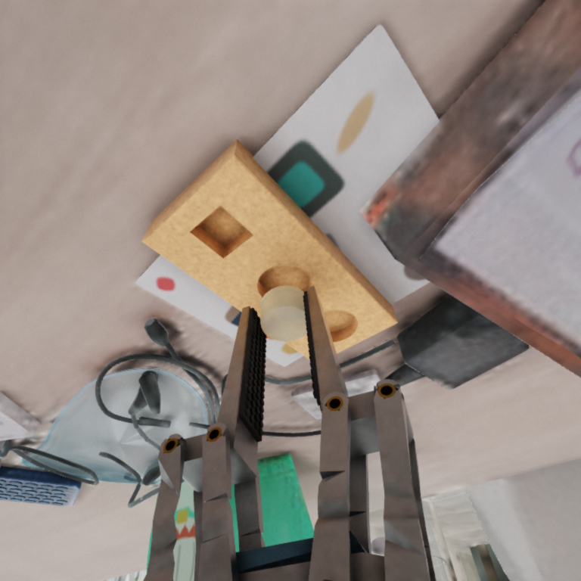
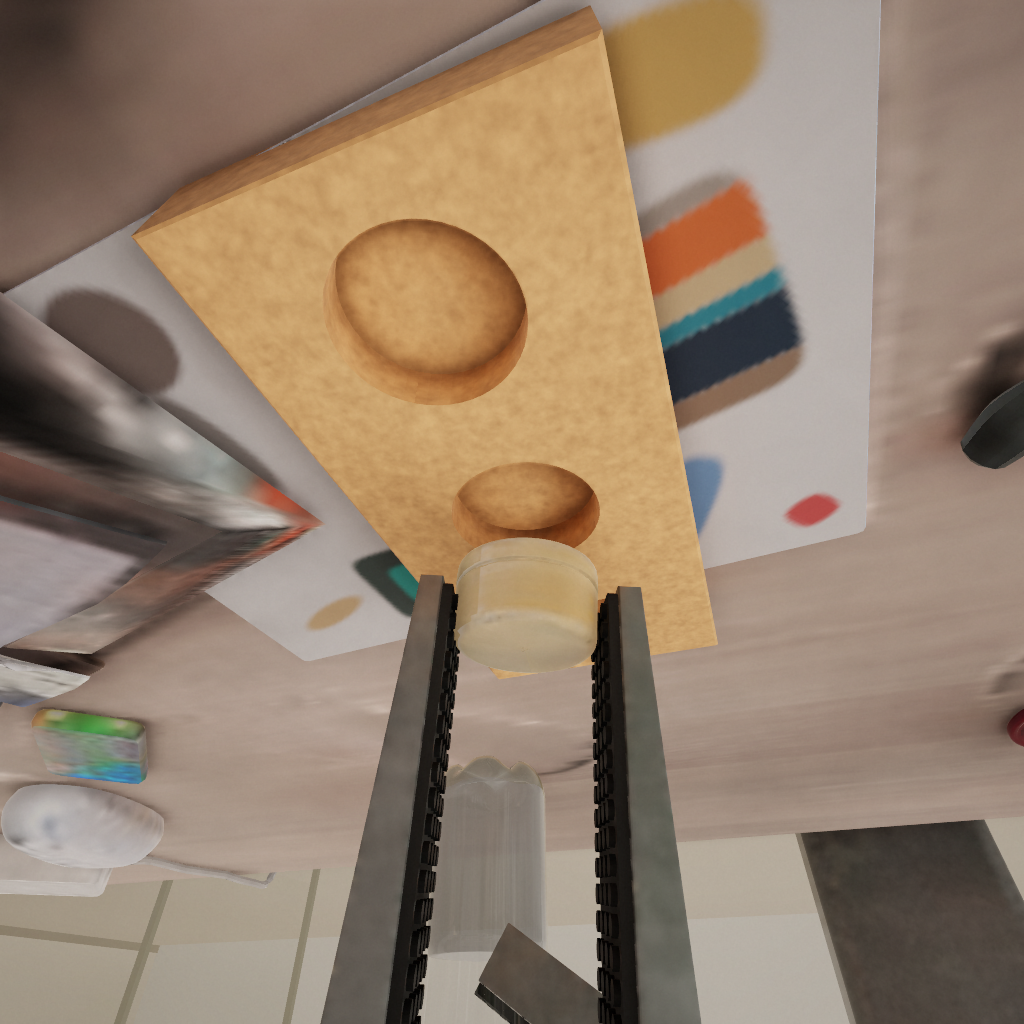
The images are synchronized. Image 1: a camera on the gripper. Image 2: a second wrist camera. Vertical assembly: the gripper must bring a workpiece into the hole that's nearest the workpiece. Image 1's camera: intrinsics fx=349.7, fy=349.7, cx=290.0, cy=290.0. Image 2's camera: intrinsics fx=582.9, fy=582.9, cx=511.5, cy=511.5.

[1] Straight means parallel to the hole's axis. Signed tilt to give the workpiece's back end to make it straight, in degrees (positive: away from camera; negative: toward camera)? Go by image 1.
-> +6°
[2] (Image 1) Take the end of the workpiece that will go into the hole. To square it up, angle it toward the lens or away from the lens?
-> Toward the lens
